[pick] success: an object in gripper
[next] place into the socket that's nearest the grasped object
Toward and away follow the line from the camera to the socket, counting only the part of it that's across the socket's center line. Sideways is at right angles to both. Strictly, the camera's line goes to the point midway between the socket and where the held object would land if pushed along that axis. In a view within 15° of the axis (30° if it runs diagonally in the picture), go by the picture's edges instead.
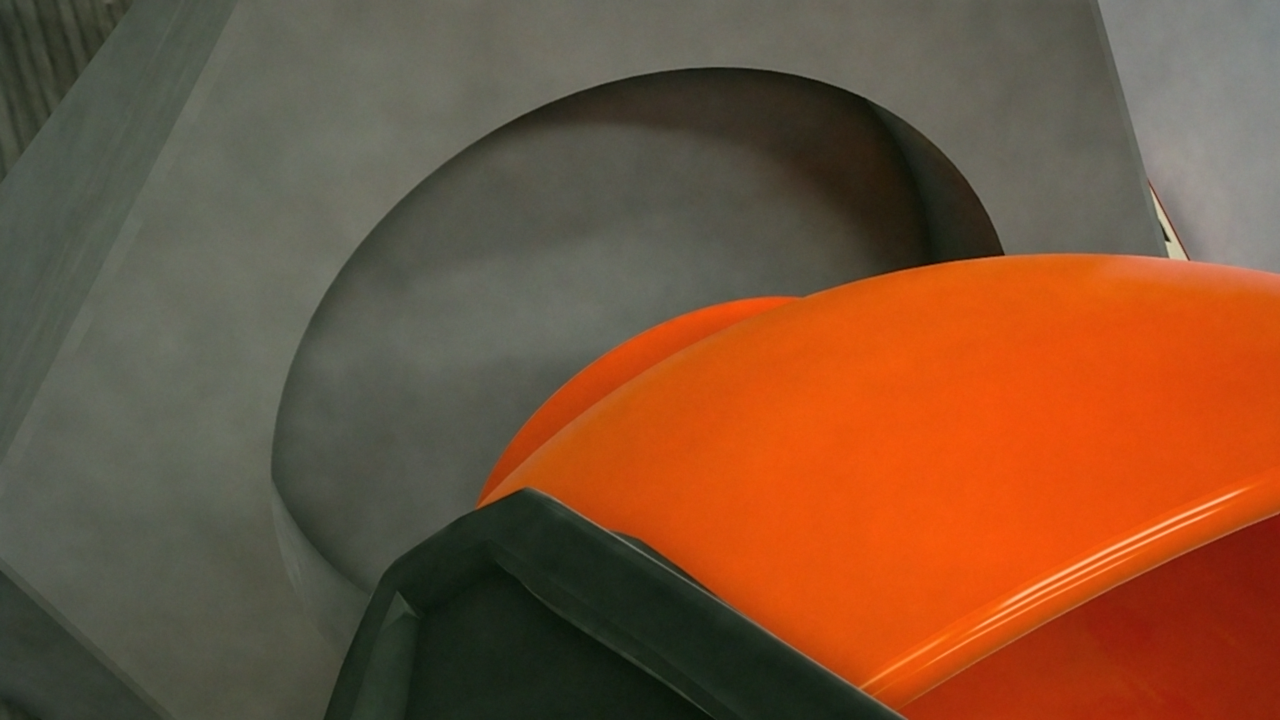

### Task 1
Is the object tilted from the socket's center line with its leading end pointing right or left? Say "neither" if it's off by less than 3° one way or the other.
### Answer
neither

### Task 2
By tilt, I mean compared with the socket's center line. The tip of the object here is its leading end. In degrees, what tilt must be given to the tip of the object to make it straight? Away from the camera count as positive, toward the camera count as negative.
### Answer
+13°

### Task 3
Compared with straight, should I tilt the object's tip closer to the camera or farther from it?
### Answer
Farther from the camera.

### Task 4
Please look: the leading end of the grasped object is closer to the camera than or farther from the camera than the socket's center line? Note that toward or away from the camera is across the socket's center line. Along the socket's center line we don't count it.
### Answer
closer

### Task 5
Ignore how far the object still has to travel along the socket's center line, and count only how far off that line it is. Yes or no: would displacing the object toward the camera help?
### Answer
No
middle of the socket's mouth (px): (672, 448)
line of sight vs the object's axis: 53°
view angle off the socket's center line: 38°
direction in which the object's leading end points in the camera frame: [-0.41, -0.62, 0.67]
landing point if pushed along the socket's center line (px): (645, 413)
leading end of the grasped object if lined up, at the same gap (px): (720, 524)
